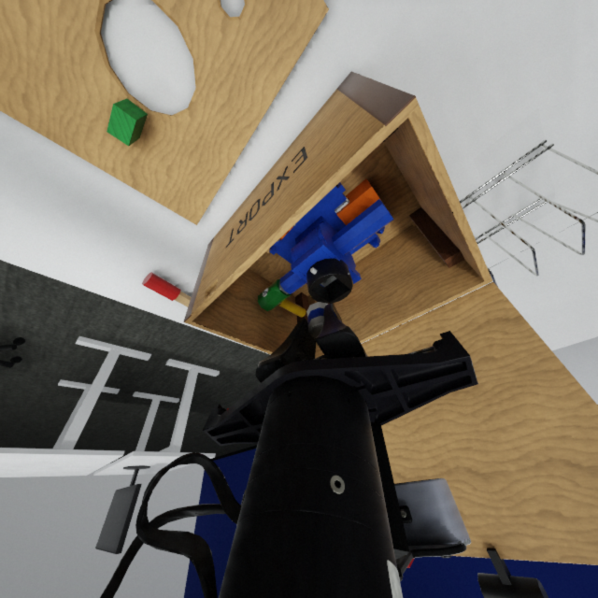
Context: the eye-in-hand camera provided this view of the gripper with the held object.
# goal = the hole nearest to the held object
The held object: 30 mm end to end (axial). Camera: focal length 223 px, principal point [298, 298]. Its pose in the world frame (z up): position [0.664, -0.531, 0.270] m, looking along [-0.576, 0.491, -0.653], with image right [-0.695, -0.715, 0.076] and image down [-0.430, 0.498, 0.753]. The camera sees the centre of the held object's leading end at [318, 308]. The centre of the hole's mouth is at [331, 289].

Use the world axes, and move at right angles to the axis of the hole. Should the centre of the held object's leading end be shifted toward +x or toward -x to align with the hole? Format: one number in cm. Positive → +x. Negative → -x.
-0.52
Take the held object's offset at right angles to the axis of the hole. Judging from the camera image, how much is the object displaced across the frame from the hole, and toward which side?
15.8 mm toward the left
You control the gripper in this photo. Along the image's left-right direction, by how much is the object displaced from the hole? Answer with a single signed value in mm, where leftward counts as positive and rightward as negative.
+15.8 mm
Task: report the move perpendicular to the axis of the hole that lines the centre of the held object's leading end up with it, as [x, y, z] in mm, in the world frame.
[-5.2, -15.4, 0.0]
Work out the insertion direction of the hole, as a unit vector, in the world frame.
[0.00, 0.00, -1.00]
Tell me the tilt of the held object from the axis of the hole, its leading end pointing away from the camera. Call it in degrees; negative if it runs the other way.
+6.9
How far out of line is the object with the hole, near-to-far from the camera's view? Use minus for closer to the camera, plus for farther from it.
+3.8 mm
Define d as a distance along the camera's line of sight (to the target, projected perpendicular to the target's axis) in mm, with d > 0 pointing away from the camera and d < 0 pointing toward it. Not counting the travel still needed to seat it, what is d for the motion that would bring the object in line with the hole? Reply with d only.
-3.8
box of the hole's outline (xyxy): [311, 275, 350, 302]
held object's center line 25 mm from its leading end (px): [321, 328]
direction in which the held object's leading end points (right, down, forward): [-0.03, -0.68, 0.74]
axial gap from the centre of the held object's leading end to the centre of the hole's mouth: 1.82 cm
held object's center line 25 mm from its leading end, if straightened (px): [322, 330]
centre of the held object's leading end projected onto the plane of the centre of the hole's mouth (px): [316, 295]
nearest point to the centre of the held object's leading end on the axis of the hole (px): [334, 303]
